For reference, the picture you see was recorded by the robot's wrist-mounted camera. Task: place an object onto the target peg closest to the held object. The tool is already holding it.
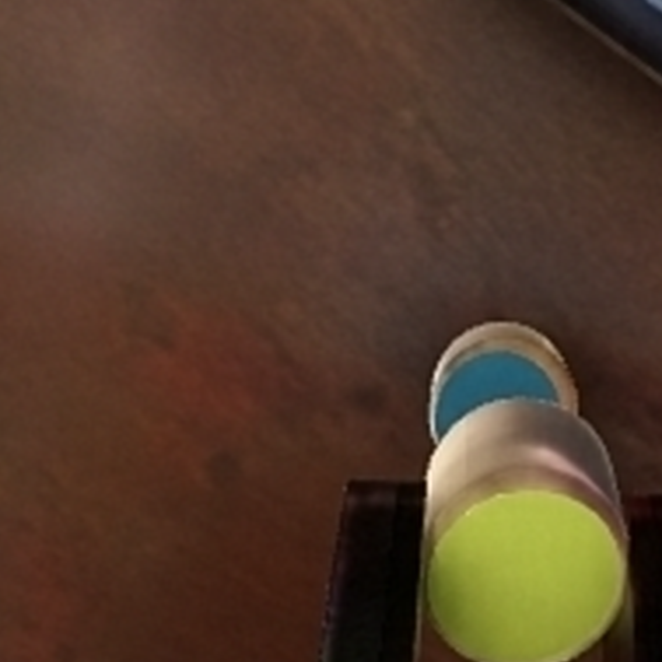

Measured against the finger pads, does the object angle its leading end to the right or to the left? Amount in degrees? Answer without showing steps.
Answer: 0°

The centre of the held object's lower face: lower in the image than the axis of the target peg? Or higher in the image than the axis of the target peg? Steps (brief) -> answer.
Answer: Leading end at [520, 484], target peg at [504, 412]
Gap along the axis ≈ 33.5 mm
Pushed straight on, it lands at [509, 426]
Its miss has a component of 14.0 px toward the bottom of the picture
Scale that way ≈ 8.33 px/mm
Offset = 14.0 / 8.33 = 1.7 mm
So: Lower

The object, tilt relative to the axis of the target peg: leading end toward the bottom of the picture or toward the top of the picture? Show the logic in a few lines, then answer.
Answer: Leading end at [520, 484]
10 mm back along its center line: [522, 528]
If it were straight, that would be at [524, 507]
The difference has a component of 21.0 px toward the bottom of the picture
At about 11.06 px/mm, that's 21.0 / 11.06 = 1.9 mm
Its tail end leans asin(1.9 / 10) = 11° that way, so its leading end points toward the top of the picture
So: Up

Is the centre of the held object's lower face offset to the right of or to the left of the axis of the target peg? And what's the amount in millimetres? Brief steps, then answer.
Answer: Leading end at [520, 484], target peg at [504, 412]
Gap along the axis ≈ 33.5 mm
Pushed straight on, it lands at [509, 426]
Its miss has a component of 4.9 px to the right
Scale that way ≈ 8.24 px/mm
Offset = 4.9 / 8.24 = 0.6 mm
So: 0.6 mm right
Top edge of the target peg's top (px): [505, 336]
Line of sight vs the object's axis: 23°
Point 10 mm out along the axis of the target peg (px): [507, 426]
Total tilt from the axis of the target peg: 11°
